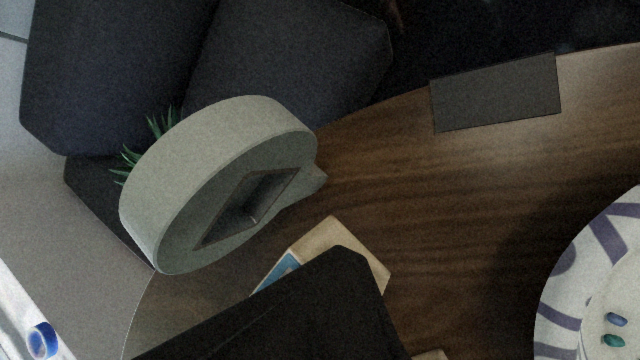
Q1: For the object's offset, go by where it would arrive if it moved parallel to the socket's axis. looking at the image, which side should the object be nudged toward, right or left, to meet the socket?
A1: right

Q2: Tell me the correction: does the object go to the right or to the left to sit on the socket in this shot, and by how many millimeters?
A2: To the right, 2.2 millimeters

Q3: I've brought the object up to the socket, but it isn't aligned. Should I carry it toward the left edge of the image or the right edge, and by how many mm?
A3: The right edge, 2.2 mm

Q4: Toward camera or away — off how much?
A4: 2.0 mm away from the camera.

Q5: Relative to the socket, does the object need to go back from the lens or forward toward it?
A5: Forward toward the lens, 2.0 mm.

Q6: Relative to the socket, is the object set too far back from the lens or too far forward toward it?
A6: Too far back from the lens, 2.0 mm.
